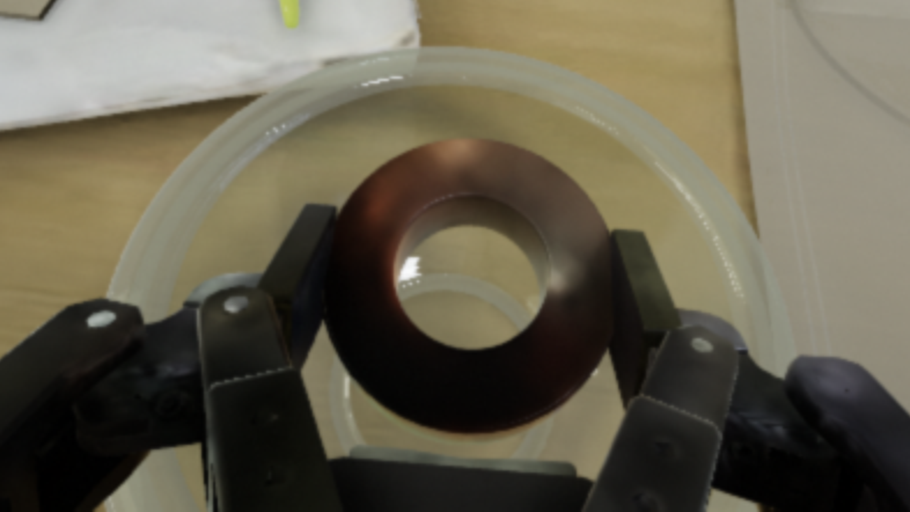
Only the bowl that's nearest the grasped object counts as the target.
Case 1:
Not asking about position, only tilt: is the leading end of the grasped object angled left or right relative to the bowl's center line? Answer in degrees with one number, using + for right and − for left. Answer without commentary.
1
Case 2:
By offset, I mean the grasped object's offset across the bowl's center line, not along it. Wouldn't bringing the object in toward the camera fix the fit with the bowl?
No
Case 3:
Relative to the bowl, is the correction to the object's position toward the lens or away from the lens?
Away from the lens
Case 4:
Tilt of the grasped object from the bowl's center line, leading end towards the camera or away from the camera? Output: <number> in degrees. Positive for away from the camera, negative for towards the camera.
6
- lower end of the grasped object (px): (468, 293)
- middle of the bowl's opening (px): (462, 290)
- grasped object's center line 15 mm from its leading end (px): (471, 273)
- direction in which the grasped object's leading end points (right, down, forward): [-0.06, 0.55, 0.83]
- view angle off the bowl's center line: 24°
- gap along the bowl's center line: 13 mm
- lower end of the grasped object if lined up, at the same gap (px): (466, 268)
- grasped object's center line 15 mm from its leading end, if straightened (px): (474, 266)
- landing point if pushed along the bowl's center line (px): (463, 314)
